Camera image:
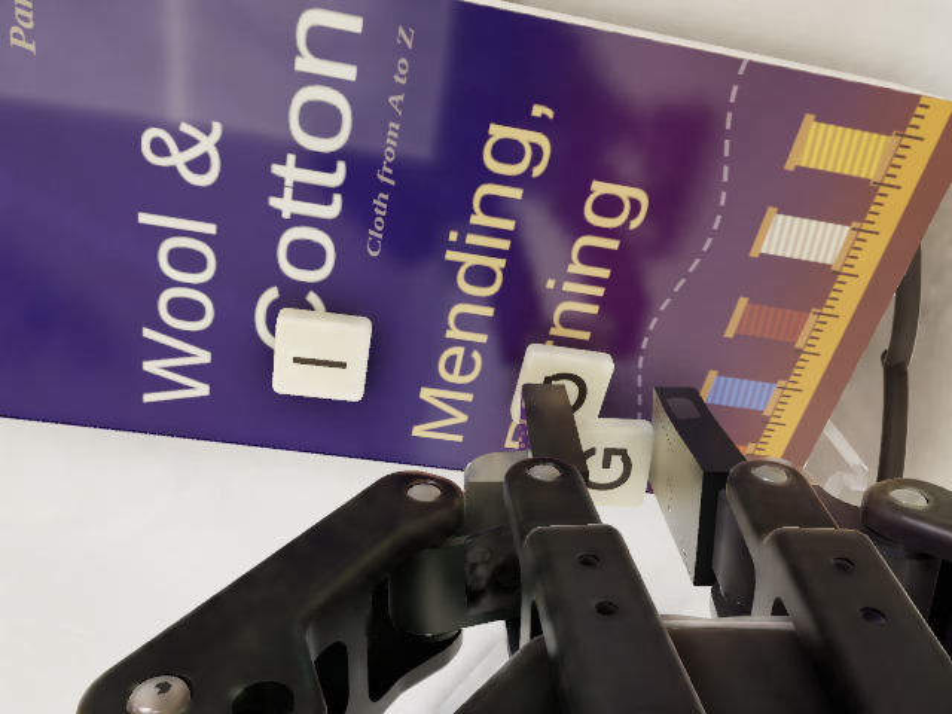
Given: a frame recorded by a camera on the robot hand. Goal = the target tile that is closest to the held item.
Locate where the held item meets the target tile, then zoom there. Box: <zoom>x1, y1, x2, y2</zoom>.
<zoom>450, 360, 700, 610</zoom>
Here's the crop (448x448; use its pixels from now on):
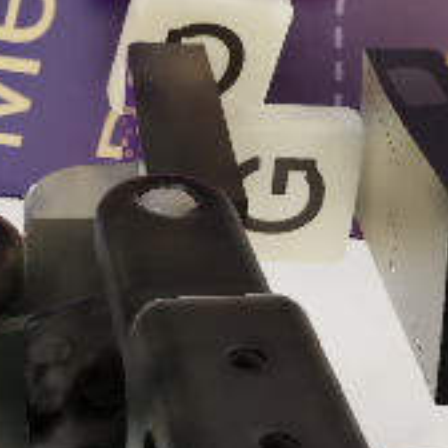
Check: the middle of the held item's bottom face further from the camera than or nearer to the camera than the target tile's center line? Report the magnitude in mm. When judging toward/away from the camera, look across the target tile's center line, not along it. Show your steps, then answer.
Leading end at x=268, y=175, target tile at x=201, y=62
Gap along the axis ≈ 15.2 mm
Pushed straight on, it lands at x=244, y=98
Its miss has a component of 46.3 px further from the camera
Scale that way ≈ 6.5 px/mm
Offset = 46.3 / 6.5 = 7.1 mm
Final answer: further, 7.1 mm
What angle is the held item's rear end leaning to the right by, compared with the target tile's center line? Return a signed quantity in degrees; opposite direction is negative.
-2
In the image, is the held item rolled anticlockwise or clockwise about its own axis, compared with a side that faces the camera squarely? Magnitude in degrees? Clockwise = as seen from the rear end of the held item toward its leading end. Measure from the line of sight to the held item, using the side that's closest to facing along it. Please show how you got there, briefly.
Across its leading end, its midline runs from x=185, y=171 to x=350, y=178
Square to the camera, that would run from x=187, y=194 to x=350, y=155
So it's rolled about 19° clockwise
Final answer: clockwise, 19°
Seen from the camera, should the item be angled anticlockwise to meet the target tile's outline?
No
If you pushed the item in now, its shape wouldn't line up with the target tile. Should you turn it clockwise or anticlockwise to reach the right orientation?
Turn it clockwise.
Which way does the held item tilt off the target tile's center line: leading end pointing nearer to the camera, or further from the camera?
further
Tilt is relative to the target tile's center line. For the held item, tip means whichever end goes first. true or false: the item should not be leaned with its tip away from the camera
true
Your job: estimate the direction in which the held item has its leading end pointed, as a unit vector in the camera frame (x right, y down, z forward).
[0.00, -0.42, 0.91]
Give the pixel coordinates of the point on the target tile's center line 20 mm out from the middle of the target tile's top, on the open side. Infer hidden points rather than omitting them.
x=229, y=164
